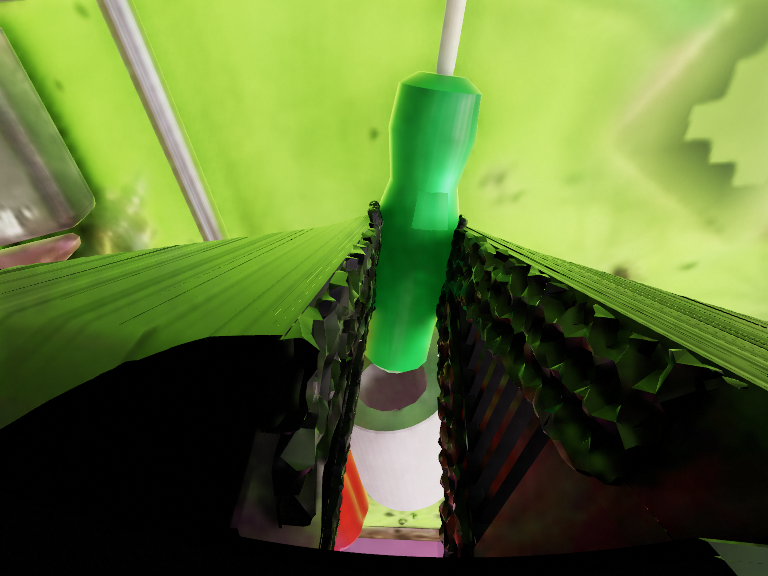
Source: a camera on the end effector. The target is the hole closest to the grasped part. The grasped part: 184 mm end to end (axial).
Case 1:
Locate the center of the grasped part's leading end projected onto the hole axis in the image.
[390, 375]
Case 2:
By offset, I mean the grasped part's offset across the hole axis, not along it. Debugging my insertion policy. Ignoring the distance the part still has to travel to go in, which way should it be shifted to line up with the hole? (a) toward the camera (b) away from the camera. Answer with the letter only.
a
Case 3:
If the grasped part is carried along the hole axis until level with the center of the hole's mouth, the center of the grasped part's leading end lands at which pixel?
[394, 365]
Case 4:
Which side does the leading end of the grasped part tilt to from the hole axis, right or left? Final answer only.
left
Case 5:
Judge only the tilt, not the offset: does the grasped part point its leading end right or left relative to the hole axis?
left
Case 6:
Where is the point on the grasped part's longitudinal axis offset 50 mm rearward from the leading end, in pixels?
[422, 185]
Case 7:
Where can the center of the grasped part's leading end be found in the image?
[393, 359]
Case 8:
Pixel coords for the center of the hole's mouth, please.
[391, 381]
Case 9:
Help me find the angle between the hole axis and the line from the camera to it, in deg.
45°
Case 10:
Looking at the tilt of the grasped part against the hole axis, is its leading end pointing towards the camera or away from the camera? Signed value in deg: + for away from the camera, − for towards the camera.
4
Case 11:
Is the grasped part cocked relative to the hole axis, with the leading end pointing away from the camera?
yes
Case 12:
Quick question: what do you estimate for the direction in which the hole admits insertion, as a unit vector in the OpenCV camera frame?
[0.16, 0.84, 0.51]
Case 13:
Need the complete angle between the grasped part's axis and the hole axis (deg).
16°
